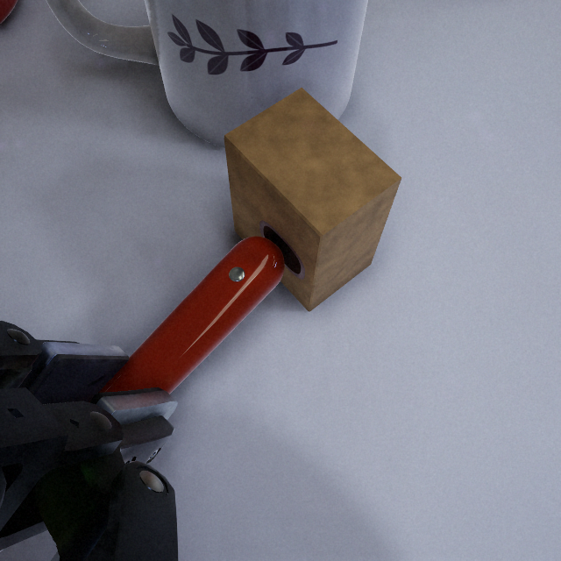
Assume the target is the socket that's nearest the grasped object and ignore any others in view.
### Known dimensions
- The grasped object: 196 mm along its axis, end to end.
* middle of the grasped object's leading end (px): (275, 245)
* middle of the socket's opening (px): (281, 250)
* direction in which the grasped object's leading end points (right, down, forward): [0.66, -0.71, 0.26]
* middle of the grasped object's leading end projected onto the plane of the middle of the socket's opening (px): (279, 242)
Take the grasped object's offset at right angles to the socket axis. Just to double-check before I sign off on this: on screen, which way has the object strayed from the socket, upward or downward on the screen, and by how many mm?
Upward, 2 mm
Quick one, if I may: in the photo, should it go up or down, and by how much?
Down, 2 mm
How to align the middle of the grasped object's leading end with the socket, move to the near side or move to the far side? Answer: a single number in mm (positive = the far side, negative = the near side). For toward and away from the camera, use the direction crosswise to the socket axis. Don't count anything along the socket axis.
2
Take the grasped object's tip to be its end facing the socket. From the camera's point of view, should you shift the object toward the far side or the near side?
The far side
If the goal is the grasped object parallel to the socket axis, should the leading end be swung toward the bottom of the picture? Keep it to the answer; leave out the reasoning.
yes
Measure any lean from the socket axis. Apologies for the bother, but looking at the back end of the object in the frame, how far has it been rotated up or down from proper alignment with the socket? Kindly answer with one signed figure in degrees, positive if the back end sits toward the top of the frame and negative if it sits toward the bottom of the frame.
-10°
